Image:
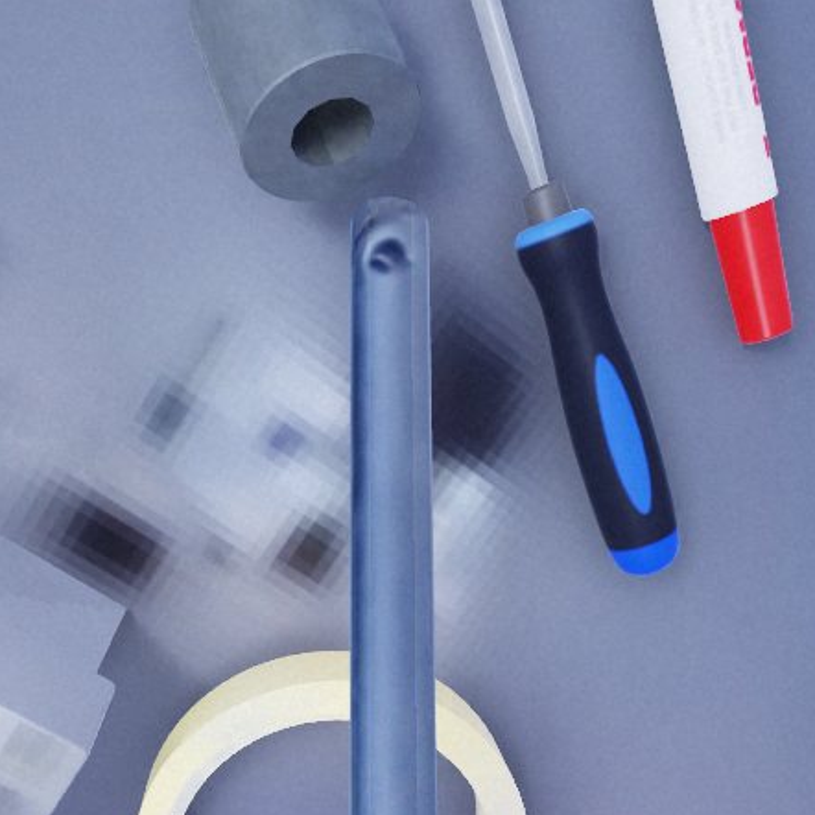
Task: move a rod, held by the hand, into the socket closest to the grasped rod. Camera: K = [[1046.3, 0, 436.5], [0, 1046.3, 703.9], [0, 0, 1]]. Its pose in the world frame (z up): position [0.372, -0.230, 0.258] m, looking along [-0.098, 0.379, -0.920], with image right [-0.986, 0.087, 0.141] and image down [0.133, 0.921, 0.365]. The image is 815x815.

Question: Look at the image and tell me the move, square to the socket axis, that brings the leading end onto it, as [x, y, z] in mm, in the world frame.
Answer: [4.5, -1.6, 4.2]

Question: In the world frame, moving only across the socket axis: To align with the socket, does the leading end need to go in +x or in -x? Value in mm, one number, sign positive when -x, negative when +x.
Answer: -4.5

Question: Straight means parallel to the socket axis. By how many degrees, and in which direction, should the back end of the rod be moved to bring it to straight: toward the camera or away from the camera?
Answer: 5°, away from the camera

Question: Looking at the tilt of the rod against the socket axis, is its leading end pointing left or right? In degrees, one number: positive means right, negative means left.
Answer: 19

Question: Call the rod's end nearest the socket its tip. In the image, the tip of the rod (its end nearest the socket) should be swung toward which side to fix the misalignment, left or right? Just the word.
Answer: left

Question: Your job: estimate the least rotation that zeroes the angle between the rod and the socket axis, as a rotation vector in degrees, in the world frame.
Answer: [1, -11, 17]

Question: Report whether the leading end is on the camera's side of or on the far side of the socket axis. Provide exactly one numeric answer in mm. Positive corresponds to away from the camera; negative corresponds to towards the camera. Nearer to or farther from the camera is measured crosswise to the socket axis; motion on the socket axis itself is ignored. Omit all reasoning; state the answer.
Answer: 5.4

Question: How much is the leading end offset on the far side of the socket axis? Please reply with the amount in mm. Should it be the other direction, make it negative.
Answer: 5.4
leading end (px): (389,222)
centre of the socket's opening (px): (332,133)
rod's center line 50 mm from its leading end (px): (391,482)
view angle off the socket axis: 52°
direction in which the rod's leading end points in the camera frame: [-0.01, -0.98, 0.19]
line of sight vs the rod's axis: 54°
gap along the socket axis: 17.1 mm
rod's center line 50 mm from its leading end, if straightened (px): (489,465)
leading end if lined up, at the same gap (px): (365,213)
